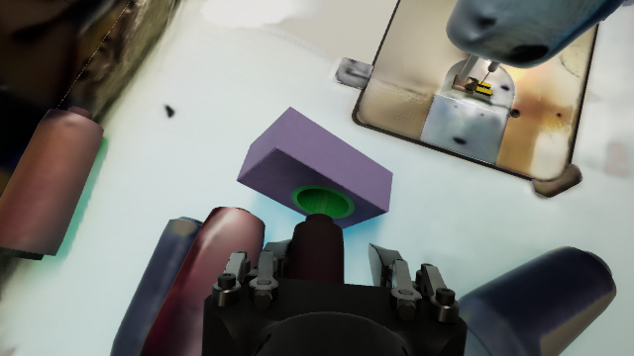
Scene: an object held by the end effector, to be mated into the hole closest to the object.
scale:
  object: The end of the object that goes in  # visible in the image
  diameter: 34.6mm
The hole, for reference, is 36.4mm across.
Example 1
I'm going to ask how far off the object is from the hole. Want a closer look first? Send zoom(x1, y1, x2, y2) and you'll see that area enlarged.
zoom(250, 180, 390, 320)
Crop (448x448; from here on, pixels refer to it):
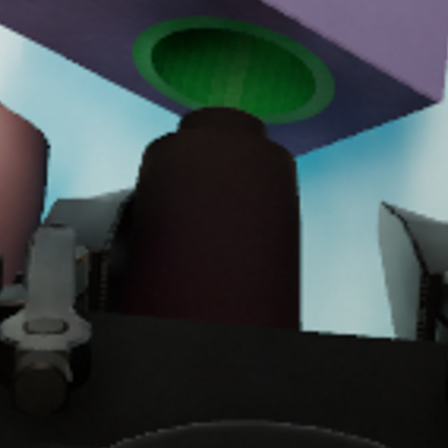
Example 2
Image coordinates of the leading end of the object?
(222,124)
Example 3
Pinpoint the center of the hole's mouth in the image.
(232,73)
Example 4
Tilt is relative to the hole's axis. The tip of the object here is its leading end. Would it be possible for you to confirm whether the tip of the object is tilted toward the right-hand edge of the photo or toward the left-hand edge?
It is tilted toward the left-hand edge.
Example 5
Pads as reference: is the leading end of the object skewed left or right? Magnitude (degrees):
0°
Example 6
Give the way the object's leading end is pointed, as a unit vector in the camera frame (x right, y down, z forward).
[0.07, -0.83, 0.55]
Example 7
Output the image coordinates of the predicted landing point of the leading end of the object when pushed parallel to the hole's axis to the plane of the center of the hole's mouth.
(234,74)
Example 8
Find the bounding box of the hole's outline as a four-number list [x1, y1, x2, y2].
[151, 27, 316, 115]
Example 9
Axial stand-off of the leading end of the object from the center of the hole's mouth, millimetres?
12.2 mm
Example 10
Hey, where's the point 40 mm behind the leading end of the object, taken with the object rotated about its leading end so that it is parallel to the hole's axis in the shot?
(180,308)
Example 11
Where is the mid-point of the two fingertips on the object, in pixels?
(260,208)
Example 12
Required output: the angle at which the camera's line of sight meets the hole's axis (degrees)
62°
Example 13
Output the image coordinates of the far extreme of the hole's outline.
(224,110)
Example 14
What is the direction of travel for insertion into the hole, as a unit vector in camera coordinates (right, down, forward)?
[0.21, -0.82, 0.53]
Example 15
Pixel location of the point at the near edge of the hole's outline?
(242,32)
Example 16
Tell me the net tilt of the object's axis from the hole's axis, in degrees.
8°
